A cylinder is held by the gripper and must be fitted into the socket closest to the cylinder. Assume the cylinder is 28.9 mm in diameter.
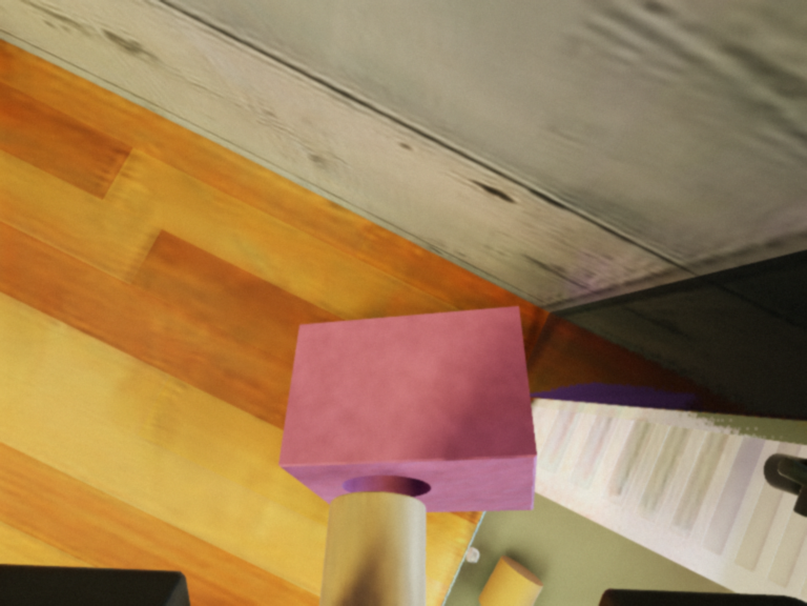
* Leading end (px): (377, 504)
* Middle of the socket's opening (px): (386, 487)
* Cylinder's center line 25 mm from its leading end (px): (373, 599)
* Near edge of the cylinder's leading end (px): (378, 490)
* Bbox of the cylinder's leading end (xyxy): [330, 490, 425, 517]
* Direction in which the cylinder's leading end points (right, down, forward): [0.02, -0.80, 0.59]
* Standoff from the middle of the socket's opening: 9.7 mm
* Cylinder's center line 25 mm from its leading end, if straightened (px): (373, 600)
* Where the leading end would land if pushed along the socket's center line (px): (379, 472)

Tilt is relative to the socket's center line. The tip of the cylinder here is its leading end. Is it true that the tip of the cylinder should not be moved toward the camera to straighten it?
No

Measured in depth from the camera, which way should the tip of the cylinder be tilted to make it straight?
Toward the camera

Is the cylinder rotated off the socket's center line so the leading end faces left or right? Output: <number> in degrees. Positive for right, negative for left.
0

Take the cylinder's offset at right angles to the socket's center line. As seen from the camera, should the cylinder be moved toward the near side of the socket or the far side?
far
